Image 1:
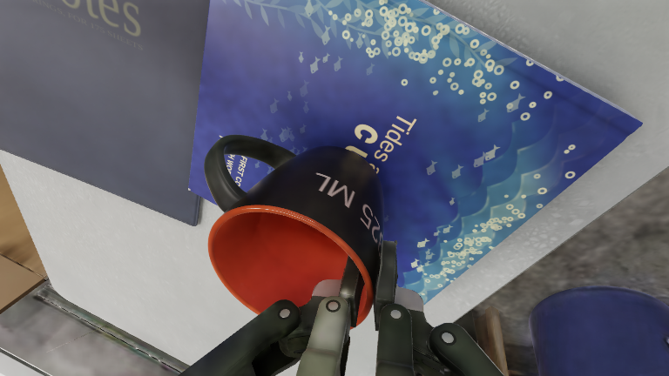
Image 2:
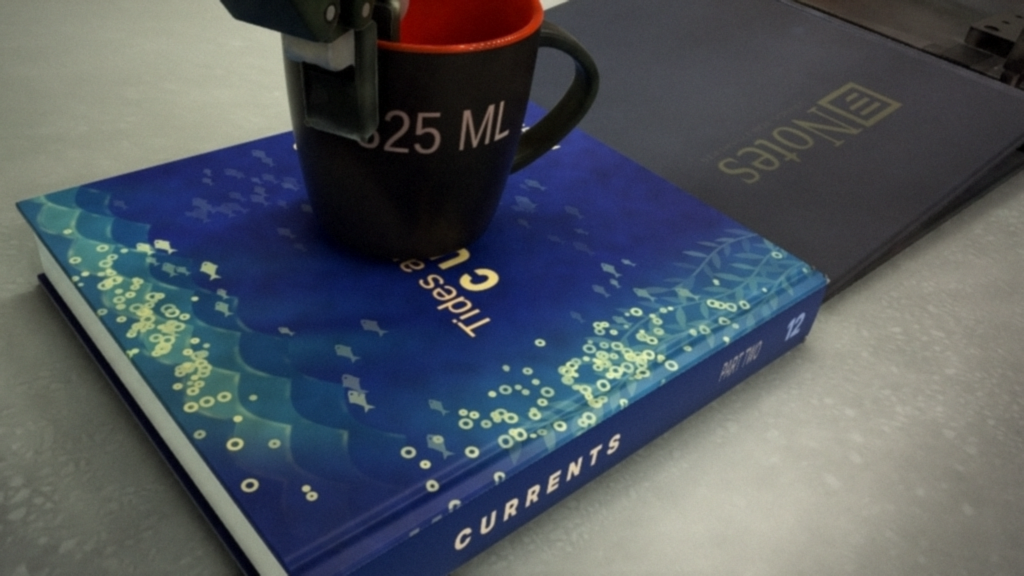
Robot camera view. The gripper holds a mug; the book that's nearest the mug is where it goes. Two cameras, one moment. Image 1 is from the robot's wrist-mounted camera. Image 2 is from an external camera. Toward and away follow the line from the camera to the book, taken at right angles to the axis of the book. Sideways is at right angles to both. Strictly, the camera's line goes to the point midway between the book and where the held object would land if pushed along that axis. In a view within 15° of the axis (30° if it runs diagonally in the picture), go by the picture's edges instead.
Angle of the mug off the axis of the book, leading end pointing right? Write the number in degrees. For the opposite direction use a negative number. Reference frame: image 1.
0.3

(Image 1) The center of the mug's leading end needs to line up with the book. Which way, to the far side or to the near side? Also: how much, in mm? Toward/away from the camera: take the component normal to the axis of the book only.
near side, 18.8 mm

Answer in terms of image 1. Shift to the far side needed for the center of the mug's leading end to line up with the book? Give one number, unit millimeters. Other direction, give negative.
-18.8

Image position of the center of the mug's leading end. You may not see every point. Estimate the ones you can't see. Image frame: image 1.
(334, 189)

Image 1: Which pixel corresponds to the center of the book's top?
(346, 167)

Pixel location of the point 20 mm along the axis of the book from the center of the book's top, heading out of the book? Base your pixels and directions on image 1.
(338, 182)

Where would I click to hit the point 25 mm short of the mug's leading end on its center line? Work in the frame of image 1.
(323, 209)

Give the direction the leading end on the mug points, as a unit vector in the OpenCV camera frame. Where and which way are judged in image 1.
[0.29, -0.52, 0.80]

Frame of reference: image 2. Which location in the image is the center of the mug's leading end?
(403, 207)

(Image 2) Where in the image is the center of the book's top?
(432, 239)

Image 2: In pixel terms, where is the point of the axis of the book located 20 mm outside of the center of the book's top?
(434, 195)

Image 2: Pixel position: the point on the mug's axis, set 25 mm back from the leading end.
(406, 152)

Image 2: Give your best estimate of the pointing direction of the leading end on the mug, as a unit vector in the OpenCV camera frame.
[-0.11, 0.79, 0.61]

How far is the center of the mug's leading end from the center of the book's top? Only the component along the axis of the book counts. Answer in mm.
4.6 mm

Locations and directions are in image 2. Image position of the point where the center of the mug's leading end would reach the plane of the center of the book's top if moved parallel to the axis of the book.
(403, 217)

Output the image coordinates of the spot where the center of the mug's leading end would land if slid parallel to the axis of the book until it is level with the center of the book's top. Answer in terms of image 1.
(336, 186)

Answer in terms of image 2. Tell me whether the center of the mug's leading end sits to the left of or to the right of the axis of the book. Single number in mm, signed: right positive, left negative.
-11.6
